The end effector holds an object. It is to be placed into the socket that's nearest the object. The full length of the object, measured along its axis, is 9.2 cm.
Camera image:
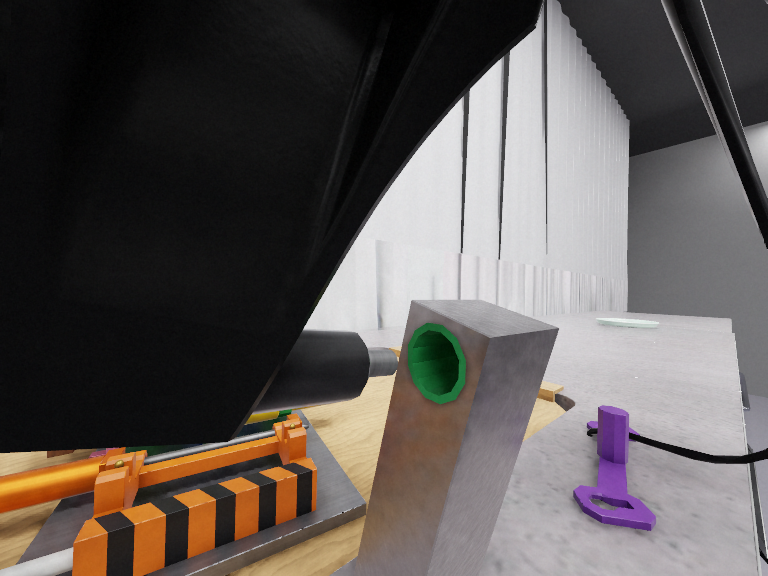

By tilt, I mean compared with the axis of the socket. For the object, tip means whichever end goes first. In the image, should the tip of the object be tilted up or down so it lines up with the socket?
up
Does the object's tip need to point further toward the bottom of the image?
No
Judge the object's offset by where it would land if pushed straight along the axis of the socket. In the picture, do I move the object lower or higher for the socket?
Move it lower in the picture.
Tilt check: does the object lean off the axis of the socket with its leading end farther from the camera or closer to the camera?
Farther
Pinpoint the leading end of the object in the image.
[390, 362]
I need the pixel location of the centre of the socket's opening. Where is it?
[433, 362]
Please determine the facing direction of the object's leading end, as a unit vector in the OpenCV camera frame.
[0.76, 0.13, 0.64]
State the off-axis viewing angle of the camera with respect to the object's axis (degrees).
48°
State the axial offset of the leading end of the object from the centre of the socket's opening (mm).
14.8 mm
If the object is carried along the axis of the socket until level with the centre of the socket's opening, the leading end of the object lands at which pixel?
[433, 355]
